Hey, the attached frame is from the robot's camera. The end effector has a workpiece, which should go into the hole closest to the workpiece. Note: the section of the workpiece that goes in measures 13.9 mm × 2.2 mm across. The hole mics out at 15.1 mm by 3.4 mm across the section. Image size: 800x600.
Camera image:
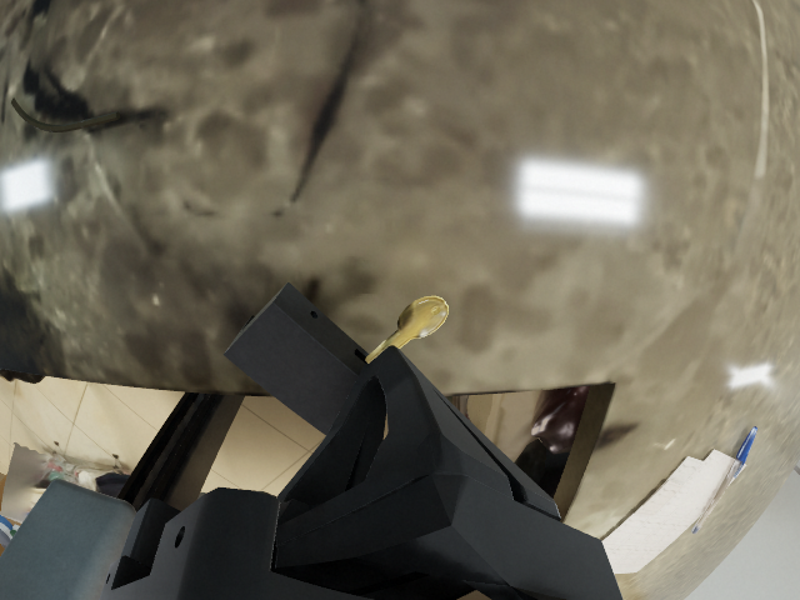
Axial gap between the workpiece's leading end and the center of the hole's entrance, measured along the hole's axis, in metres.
0.004 m
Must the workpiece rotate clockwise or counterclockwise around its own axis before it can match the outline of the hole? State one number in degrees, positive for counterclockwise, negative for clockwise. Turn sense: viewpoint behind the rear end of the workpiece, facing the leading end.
-32
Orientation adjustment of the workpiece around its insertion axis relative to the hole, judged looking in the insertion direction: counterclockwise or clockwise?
clockwise
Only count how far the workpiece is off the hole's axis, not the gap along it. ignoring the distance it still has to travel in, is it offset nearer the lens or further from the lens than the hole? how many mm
nearer the lens, 5 mm
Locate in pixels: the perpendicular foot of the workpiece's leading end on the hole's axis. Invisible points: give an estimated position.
(376,358)
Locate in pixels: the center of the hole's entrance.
(369,363)
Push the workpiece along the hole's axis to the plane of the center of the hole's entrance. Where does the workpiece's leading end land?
(363,368)
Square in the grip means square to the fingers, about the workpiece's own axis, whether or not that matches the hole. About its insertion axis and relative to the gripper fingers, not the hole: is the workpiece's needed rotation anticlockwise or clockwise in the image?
clockwise
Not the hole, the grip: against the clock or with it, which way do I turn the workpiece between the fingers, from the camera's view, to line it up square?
with
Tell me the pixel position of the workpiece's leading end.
(370,363)
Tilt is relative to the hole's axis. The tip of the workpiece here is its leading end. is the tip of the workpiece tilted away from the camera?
no
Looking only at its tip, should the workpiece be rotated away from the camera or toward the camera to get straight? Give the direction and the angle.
Away from the camera, 9°
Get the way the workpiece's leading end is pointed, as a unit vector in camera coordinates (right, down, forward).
[-0.71, 0.65, 0.27]
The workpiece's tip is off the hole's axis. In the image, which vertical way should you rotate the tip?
Up
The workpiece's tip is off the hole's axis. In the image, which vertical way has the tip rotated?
Down
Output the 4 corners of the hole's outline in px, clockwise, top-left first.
(355,347), (384,372), (382,378), (353,353)
